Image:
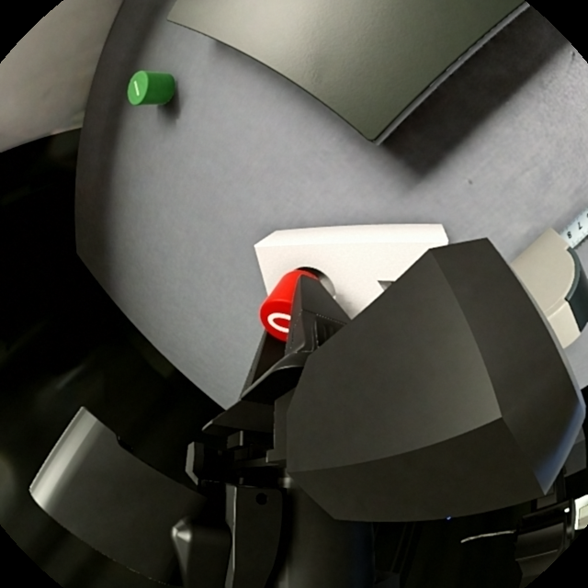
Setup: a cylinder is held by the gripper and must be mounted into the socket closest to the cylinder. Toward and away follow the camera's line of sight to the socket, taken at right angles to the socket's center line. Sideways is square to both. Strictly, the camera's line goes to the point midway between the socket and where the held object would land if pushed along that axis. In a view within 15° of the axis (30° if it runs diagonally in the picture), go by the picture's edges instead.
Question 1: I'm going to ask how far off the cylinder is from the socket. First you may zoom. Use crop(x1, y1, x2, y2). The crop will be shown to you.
crop(260, 240, 370, 350)
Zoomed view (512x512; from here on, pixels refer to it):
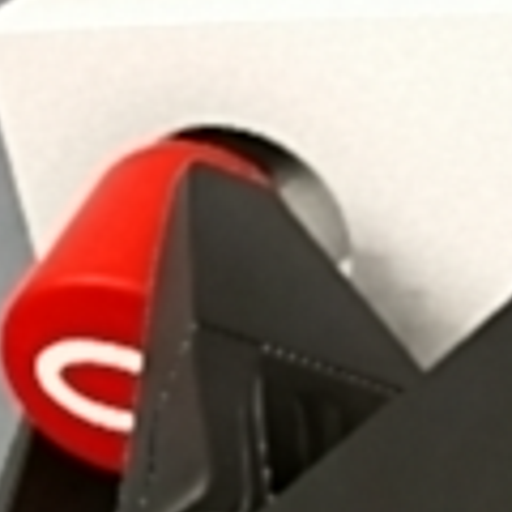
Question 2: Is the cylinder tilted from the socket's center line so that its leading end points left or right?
left
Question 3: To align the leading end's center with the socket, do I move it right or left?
right
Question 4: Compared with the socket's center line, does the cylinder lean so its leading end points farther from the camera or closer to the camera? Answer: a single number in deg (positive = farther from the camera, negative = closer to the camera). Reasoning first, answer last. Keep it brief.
If it were straight, the cylinder would be seen about 39° from end-on
It's seen about 40° from end-on
Its tail end leans 40 - 39 = 1° farther from the camera, so its leading end points closer to the camera
Answer: -1
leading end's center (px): (196, 237)
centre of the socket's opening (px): (232, 236)
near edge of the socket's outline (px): (295, 152)
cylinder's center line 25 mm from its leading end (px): (125, 367)
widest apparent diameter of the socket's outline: 247 px
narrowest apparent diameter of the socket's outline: 196 px
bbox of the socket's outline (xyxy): [120, 123, 351, 338]
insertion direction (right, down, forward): [0.40, -0.50, 0.76]
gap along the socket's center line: 6.8 mm
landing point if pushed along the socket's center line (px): (216, 211)
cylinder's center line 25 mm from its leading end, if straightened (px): (109, 353)
